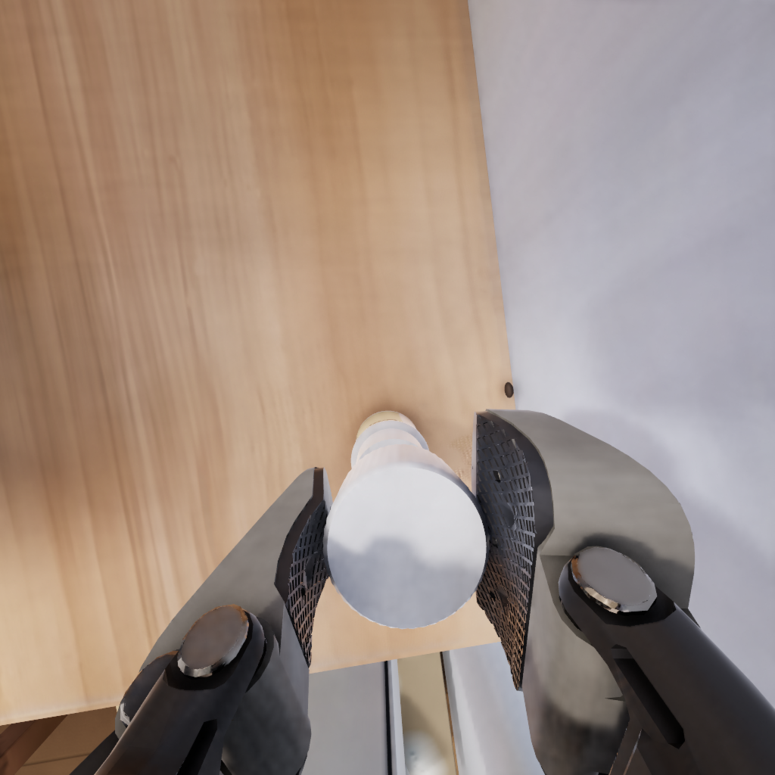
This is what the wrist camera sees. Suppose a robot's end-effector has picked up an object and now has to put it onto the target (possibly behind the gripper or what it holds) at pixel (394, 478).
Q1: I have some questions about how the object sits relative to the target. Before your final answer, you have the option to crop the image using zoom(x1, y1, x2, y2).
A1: zoom(290, 370, 520, 600)
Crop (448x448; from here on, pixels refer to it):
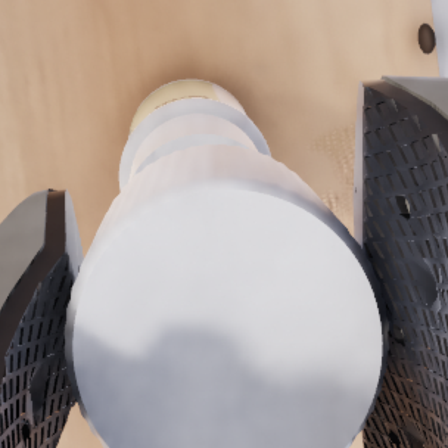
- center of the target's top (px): (202, 211)
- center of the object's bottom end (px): (216, 267)
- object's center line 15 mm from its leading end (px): (222, 310)
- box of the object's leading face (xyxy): [93, 144, 338, 391]
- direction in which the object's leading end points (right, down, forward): [-0.01, 0.02, 1.00]
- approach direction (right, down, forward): [-0.04, -0.05, 1.00]
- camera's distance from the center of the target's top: 12.9 cm
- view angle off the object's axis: 20 degrees
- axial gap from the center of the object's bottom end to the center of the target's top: 32.8 mm
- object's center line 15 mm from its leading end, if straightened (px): (226, 318)
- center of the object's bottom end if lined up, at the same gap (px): (215, 286)
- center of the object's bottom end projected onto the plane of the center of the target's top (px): (203, 197)

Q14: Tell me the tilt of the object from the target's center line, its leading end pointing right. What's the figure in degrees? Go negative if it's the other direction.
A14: 1

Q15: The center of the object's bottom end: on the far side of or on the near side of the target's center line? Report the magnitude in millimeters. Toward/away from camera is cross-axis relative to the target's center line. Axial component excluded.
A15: near side, 2.9 mm

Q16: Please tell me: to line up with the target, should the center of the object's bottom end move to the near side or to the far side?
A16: far side

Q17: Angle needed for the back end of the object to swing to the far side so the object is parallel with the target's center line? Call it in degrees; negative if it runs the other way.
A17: 4

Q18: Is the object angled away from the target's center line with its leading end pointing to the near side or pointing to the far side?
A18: far side
